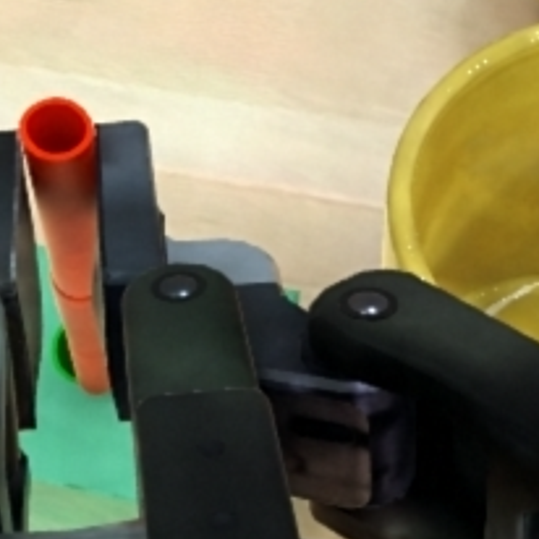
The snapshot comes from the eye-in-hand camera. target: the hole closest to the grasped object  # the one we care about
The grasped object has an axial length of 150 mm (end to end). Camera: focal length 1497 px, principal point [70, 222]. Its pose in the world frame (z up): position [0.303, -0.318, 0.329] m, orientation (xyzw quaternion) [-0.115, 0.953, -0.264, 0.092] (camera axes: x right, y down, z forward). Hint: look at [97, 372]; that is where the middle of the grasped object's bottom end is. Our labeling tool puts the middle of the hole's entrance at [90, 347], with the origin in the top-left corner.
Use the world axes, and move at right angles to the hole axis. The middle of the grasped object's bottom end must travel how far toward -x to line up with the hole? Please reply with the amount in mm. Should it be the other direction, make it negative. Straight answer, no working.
-3.6
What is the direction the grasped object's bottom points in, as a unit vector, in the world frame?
[0.13, -0.23, -0.96]
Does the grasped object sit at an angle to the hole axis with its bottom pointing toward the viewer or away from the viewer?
away
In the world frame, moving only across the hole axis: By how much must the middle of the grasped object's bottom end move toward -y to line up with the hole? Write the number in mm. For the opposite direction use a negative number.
6.5
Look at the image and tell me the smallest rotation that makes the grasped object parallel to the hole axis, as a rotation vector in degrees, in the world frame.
[13, 7, 0]
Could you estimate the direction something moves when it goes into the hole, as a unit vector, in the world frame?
[0.00, 0.00, -1.00]
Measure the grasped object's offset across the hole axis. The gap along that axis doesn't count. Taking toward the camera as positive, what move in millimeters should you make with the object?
-7.4 mm
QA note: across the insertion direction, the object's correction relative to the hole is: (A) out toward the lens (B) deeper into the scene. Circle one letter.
B
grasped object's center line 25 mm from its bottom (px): [93, 347]
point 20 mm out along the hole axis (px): [80, 303]
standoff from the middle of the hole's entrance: 2.4 mm
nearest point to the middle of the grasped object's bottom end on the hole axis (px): [89, 342]
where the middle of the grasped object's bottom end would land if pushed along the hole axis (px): [98, 376]
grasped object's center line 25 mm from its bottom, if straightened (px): [84, 317]
